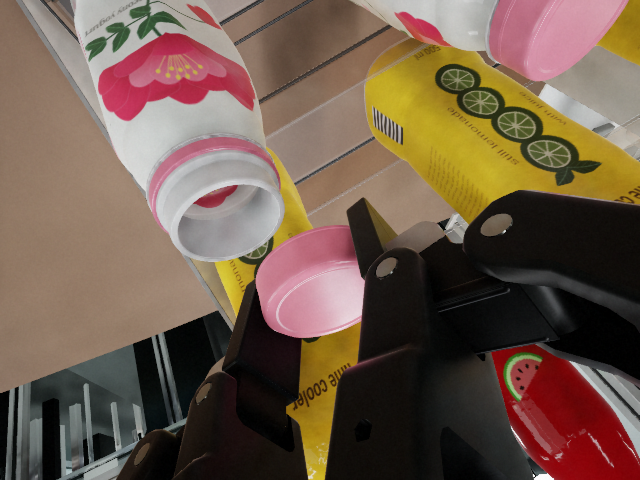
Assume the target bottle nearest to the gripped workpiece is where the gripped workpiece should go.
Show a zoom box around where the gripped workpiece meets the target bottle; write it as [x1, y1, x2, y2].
[60, 60, 430, 430]
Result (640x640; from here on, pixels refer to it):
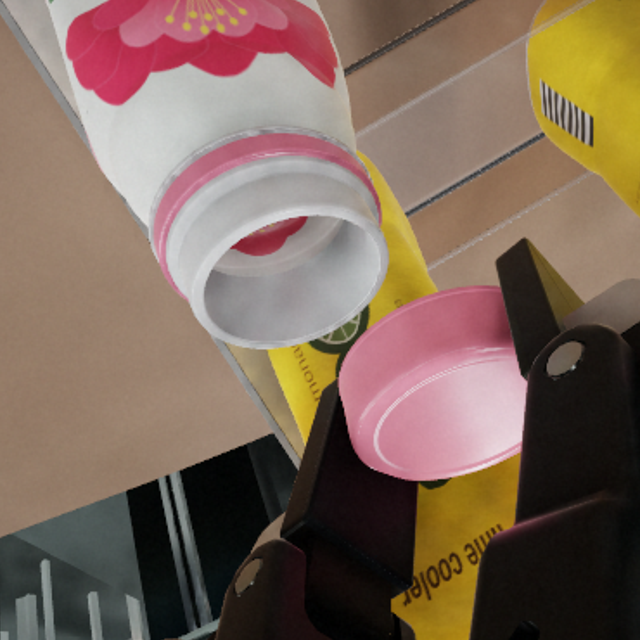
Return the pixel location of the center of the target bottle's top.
[297, 285]
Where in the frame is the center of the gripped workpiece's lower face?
[450, 365]
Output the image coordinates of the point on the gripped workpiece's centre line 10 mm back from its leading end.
[466, 411]
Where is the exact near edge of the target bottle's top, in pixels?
[255, 219]
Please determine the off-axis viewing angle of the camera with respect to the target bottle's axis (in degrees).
49°
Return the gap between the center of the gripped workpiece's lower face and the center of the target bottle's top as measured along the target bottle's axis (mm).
19.7 mm
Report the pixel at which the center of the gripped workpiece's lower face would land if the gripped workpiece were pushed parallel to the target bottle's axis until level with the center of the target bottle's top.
[406, 289]
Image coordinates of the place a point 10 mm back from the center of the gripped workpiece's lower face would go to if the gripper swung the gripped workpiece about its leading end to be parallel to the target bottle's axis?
[475, 411]
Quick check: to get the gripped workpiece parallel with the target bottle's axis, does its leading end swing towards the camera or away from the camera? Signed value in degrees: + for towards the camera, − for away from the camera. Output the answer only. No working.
7
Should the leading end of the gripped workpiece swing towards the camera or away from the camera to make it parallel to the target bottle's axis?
towards
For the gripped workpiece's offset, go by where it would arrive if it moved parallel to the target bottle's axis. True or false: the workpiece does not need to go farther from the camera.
True
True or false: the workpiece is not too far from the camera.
False
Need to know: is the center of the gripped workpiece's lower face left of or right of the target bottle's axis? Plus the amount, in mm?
right, 17.5 mm
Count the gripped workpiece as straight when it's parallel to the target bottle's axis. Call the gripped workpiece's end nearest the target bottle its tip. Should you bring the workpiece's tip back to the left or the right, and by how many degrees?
The left, 9°
